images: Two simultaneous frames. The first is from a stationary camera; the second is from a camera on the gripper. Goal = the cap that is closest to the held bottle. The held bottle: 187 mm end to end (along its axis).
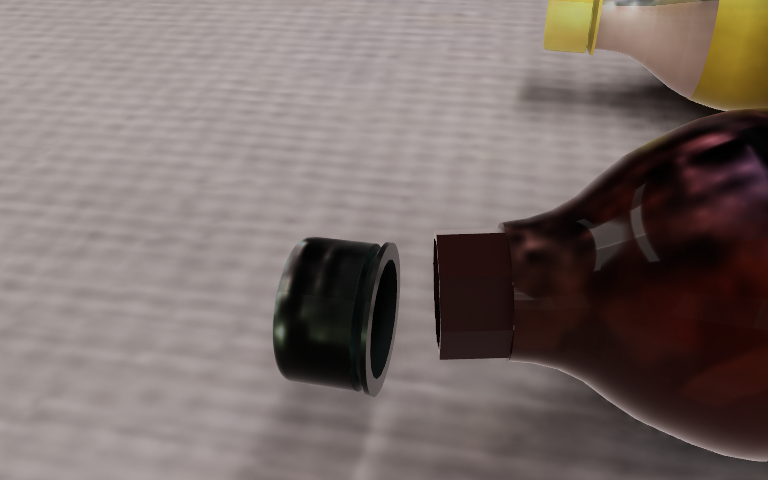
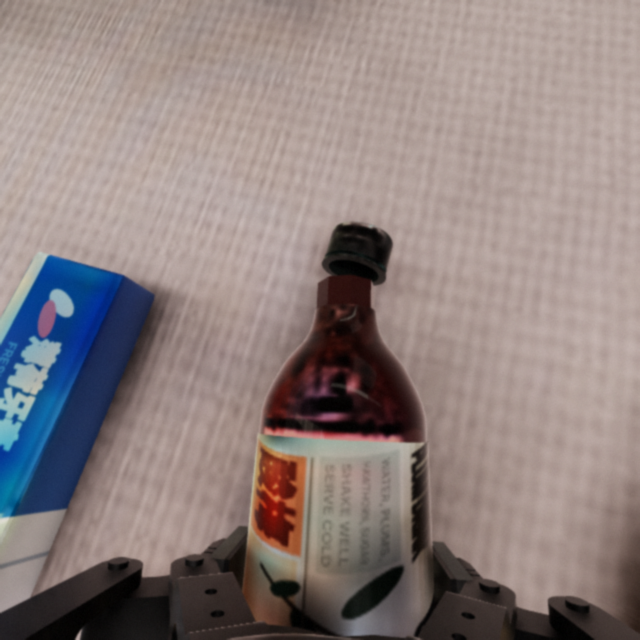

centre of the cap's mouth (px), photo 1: [384, 318]
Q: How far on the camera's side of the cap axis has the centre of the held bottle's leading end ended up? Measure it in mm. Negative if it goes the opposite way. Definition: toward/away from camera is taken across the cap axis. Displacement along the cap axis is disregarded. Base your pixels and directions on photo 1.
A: +6.5
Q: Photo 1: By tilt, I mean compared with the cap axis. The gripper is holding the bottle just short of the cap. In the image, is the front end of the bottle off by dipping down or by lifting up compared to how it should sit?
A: down
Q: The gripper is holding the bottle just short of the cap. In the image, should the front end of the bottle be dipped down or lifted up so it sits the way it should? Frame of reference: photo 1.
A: up
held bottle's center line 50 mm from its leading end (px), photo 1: [714, 283]
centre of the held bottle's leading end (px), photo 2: [346, 285]
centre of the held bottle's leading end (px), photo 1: [436, 293]
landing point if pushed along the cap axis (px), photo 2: [352, 263]
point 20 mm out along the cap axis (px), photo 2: [342, 313]
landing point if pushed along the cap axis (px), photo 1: [381, 286]
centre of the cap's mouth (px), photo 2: [353, 271]
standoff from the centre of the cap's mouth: 10.1 mm
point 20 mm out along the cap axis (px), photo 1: [488, 331]
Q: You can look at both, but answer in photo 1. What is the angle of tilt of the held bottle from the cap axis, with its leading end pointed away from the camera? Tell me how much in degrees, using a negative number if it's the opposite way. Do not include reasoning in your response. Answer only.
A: -9
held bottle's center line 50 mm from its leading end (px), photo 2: [342, 407]
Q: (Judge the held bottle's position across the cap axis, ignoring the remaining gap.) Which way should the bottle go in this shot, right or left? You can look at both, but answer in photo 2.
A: It should go right.
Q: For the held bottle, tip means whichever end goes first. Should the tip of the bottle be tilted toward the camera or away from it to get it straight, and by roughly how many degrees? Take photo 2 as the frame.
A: Toward the camera, 2°
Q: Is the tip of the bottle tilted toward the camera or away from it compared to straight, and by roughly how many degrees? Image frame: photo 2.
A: Away from the camera, 2°
